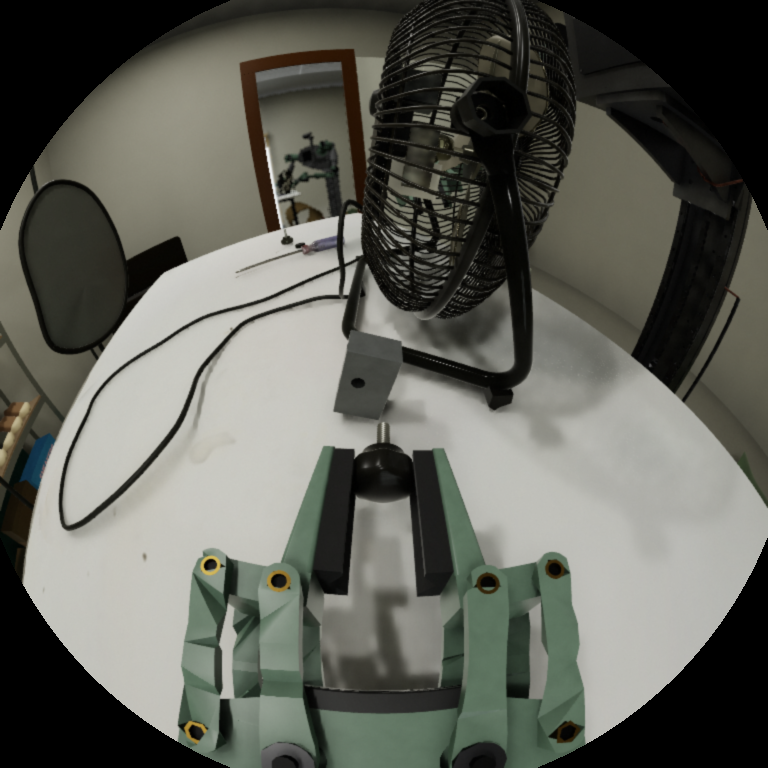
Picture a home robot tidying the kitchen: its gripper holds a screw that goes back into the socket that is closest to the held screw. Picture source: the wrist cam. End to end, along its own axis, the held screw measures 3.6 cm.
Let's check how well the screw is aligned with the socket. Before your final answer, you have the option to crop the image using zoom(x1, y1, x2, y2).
zoom(320, 330, 500, 510)
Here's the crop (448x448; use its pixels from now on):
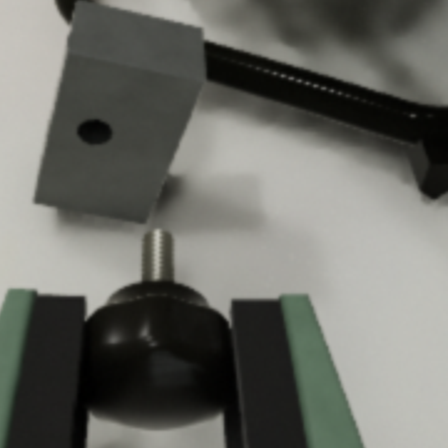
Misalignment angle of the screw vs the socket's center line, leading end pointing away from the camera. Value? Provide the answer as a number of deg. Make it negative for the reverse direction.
6
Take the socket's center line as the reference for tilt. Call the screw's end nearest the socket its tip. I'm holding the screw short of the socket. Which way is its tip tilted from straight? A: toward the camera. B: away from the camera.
B
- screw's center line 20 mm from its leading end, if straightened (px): [156, 334]
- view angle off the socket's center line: 44°
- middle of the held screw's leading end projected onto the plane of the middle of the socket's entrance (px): [159, 124]
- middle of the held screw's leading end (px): [158, 240]
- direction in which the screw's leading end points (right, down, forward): [0.01, -0.61, 0.79]
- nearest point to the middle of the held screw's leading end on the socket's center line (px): [82, 247]
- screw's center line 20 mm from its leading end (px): [156, 328]
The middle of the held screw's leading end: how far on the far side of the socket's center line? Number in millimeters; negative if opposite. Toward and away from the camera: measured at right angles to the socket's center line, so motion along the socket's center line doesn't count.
-3
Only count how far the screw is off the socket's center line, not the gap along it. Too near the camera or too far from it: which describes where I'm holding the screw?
Too near the camera.
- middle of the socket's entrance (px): [94, 132]
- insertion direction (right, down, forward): [0.01, -0.69, 0.73]
